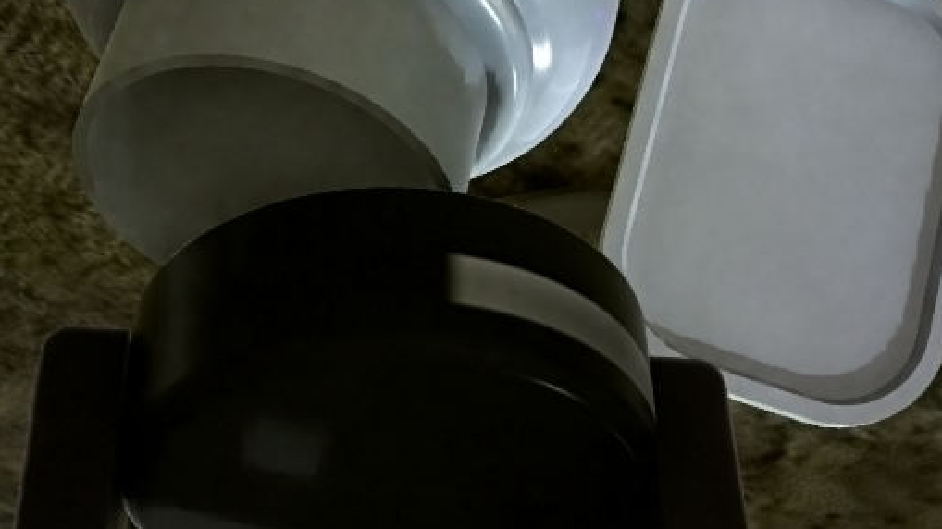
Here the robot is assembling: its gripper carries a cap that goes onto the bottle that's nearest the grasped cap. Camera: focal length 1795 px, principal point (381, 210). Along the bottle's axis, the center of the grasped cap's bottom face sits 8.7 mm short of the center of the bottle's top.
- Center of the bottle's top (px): (263, 192)
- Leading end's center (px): (388, 345)
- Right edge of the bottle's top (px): (455, 246)
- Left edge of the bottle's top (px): (70, 138)
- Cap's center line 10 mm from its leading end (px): (388, 455)
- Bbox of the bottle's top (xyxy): [72, 54, 454, 311]
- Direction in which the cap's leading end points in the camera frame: [0.00, -0.78, 0.63]
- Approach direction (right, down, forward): [0.20, -0.77, 0.61]
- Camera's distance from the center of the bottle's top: 14.4 cm
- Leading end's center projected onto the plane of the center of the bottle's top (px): (410, 257)
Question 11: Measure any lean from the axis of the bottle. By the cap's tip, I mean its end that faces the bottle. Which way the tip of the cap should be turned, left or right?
It should be turned to the right.
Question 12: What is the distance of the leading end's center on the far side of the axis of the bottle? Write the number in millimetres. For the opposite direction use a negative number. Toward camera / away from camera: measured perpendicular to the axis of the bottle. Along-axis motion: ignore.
3.1
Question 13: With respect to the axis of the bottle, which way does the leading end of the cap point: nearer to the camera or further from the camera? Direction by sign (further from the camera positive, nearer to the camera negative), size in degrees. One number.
2.8
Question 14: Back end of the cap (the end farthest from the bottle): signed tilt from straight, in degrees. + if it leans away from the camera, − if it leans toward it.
-2.8°
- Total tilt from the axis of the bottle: 11.4°
